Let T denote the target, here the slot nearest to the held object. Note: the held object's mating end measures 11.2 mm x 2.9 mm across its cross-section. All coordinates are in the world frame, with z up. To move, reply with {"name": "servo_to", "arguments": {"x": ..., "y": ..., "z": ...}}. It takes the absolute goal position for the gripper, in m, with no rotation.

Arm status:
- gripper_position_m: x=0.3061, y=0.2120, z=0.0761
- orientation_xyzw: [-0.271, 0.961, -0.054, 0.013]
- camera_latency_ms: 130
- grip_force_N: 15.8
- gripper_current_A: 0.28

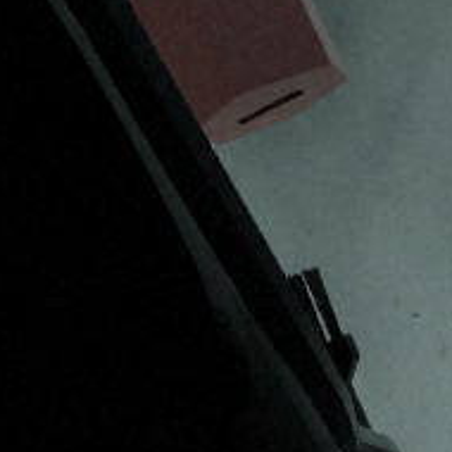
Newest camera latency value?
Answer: 130 ms
